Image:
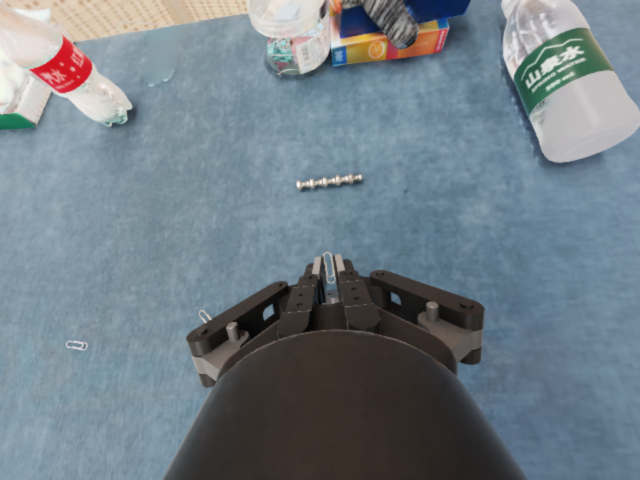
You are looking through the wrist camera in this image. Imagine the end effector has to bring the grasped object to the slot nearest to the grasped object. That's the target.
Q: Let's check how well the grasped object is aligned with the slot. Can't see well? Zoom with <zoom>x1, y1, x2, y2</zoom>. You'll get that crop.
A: <zoom>290, 230, 390, 330</zoom>
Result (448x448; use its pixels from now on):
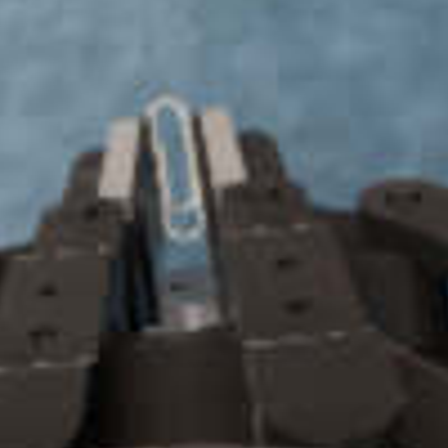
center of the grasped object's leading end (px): [186, 239]
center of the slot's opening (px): [194, 284]
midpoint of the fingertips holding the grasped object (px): [177, 179]
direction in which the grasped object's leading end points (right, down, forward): [0.13, 0.95, 0.28]
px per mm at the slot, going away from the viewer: 2.2
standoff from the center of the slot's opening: 8.1 mm
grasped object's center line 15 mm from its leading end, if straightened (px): [173, 164]
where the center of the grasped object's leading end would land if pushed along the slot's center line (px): [193, 279]

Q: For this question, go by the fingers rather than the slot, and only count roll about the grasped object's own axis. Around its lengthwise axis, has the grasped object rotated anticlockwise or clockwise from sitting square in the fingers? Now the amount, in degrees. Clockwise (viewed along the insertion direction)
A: Hard to tell from this view: probably between 9° clockwise and 39° anticlockwise. A closer look or another angle would help.

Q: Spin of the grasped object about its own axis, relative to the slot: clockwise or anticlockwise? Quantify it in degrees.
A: Hard to tell from this view: probably between 41° clockwise and 7° anticlockwise. I'd look again from closer, or from another side.
